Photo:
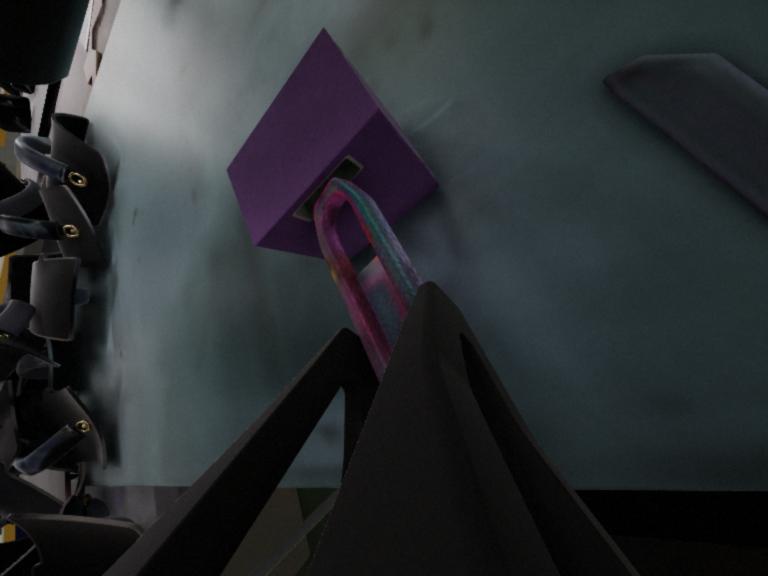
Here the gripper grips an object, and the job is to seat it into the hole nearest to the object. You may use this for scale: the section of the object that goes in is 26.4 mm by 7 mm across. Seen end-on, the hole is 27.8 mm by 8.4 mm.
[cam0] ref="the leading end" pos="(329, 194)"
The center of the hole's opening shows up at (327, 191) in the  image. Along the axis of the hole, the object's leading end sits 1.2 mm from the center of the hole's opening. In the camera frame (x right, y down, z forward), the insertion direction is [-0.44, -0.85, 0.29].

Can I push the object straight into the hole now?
No. Roll the object 14° clockwise, as seen from its rear end. Then push it straight in.
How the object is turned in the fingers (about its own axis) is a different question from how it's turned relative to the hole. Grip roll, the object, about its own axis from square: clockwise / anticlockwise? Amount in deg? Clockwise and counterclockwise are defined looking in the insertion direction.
11° anticlockwise
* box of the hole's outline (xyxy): [294, 157, 361, 219]
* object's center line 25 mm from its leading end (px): (358, 250)
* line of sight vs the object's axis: 50°
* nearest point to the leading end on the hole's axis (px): (328, 194)
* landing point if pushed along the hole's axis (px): (328, 191)
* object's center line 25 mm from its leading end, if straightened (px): (358, 250)
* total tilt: 0°
